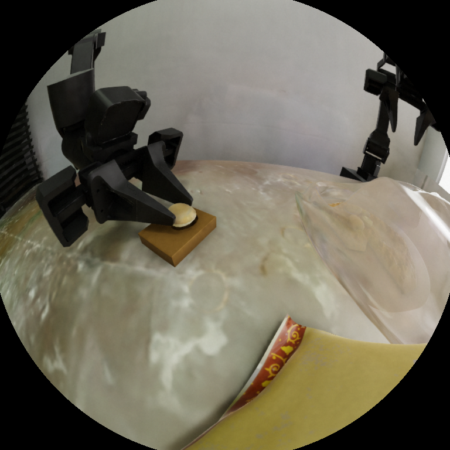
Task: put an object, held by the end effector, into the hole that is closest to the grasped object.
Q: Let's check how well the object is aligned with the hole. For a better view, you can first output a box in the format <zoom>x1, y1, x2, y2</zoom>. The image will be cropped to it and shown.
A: <zoom>130, 180, 230, 280</zoom>
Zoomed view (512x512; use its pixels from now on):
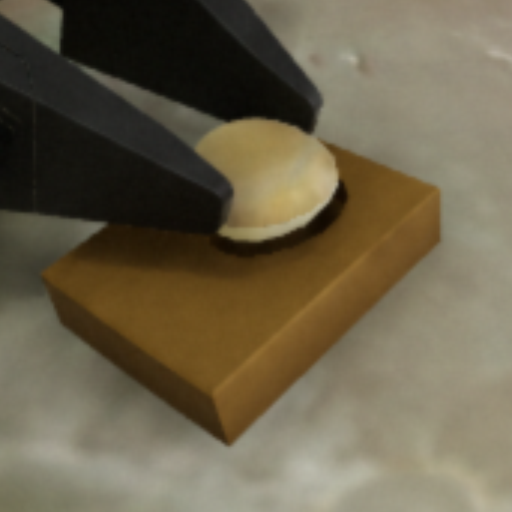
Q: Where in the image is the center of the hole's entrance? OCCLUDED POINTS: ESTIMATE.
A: (266, 202)
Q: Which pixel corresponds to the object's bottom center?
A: (259, 194)
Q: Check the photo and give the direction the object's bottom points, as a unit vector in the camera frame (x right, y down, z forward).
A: [-0.17, 0.72, 0.67]
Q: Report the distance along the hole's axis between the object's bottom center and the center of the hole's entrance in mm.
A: 6.5 mm
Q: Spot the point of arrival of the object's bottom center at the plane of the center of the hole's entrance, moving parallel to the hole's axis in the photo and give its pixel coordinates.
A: (264, 222)
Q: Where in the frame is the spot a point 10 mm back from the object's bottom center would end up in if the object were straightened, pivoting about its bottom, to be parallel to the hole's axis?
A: (252, 149)
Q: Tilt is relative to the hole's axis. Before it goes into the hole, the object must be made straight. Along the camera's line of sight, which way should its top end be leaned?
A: Away from the camera
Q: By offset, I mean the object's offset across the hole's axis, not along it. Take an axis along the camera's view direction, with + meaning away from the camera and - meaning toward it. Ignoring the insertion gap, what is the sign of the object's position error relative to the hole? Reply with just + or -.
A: -
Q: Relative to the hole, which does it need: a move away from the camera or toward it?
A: away
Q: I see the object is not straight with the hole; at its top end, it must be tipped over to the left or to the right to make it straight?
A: It must be tipped to the left.
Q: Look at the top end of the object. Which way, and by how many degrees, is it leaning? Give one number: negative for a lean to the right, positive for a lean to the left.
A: -7°
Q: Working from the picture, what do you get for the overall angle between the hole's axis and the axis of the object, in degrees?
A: 8
